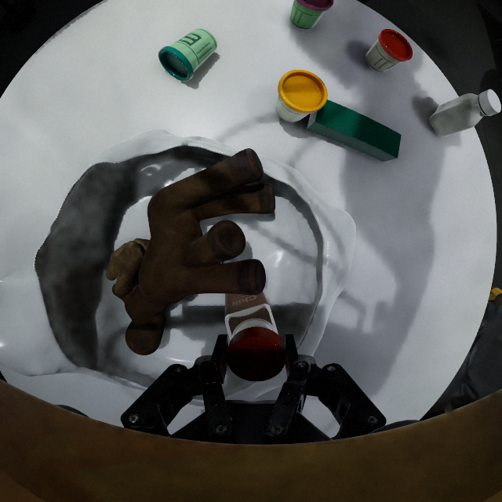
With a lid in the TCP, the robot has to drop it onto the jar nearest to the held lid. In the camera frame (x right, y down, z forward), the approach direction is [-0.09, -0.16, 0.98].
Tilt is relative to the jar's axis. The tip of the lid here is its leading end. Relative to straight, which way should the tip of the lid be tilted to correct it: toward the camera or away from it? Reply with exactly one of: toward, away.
away
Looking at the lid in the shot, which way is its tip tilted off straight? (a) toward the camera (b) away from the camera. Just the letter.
a
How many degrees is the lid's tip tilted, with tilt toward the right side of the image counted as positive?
8°
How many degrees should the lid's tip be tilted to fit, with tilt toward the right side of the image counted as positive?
-8°
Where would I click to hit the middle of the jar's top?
(256,346)
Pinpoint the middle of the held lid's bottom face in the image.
(256,349)
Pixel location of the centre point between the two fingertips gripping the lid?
(256,342)
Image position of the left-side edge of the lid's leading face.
(229,352)
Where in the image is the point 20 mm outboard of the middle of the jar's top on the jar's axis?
(259,359)
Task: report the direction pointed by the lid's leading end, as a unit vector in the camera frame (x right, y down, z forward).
[0.05, -0.24, 0.97]
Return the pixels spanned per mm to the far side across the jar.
1.0
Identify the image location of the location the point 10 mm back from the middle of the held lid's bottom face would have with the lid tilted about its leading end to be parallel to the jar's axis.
(258,356)
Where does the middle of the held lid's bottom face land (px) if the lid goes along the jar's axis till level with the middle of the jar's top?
(255,346)
